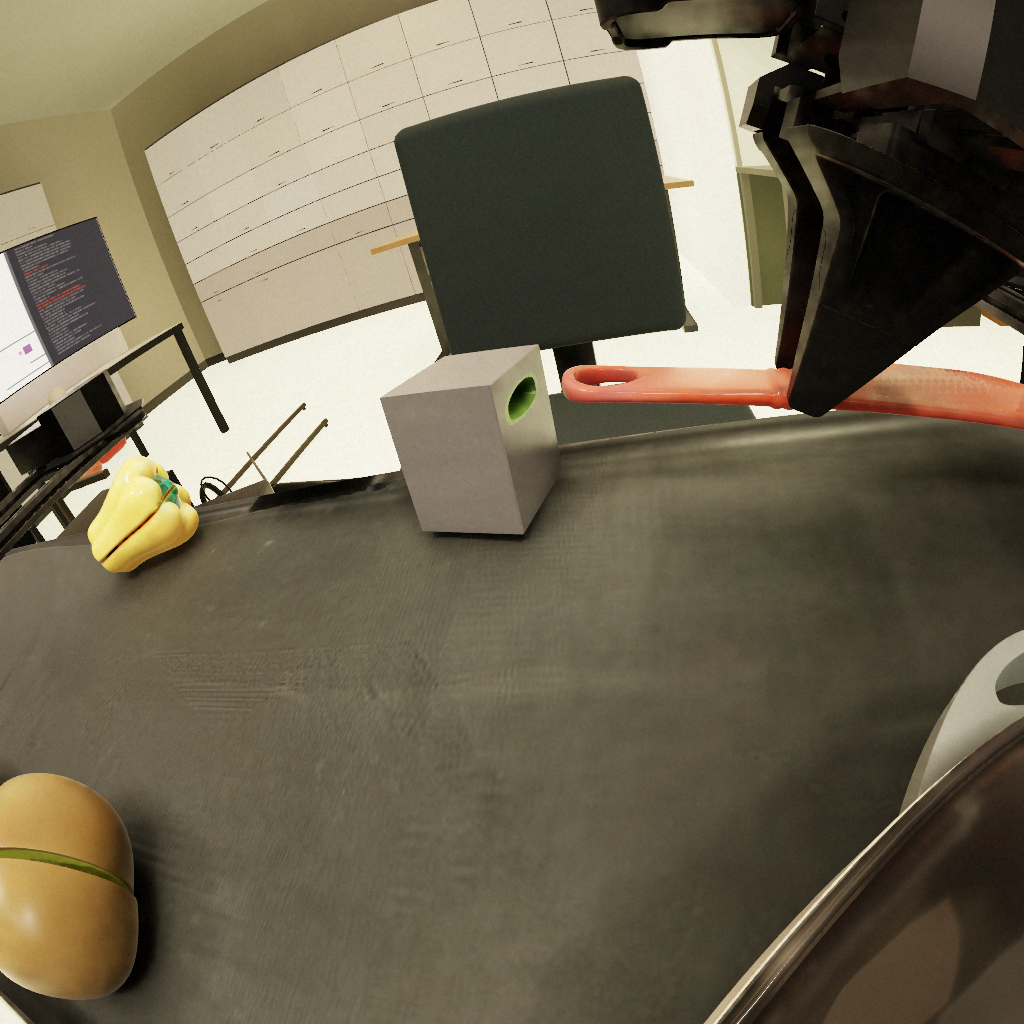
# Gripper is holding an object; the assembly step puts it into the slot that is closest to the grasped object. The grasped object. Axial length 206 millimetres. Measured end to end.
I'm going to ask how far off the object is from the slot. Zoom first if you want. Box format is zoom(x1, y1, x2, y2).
zoom(380, 90, 820, 530)
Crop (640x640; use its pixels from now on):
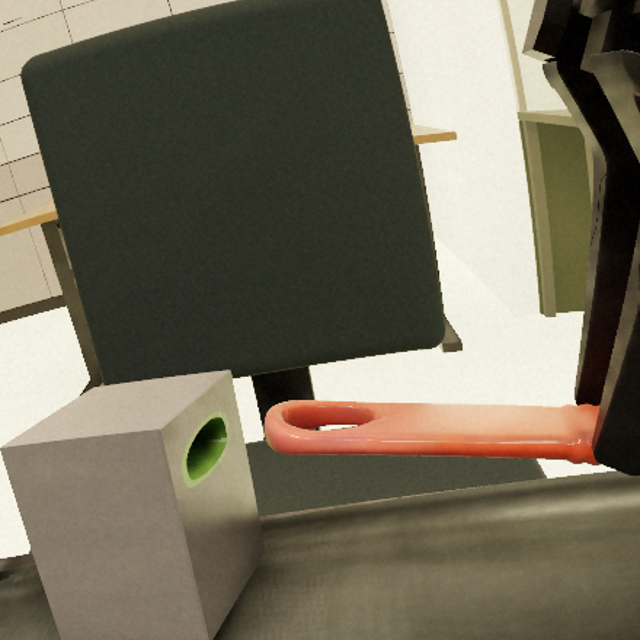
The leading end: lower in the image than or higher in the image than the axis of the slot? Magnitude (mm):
3 mm higher
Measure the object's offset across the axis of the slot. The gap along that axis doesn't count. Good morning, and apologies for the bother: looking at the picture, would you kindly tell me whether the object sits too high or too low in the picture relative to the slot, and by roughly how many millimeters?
Too high, by 3 mm
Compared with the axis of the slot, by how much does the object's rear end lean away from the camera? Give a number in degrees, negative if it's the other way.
+5.1
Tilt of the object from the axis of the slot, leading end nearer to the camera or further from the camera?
nearer
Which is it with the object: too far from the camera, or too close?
Too close to the camera, 2 mm.
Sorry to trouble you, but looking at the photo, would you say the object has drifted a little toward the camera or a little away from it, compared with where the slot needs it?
toward
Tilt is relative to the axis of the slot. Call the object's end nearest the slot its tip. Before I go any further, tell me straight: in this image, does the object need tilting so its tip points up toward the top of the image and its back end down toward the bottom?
No
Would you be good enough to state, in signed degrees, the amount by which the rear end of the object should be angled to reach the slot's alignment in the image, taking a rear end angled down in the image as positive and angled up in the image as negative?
-2.6°
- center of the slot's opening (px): [207, 446]
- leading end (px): [265, 426]
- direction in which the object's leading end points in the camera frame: [-0.95, -0.03, 0.31]
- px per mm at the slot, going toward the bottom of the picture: 4.4
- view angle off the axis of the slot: 67.8 deg
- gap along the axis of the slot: 15 mm
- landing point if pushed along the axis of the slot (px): [203, 431]
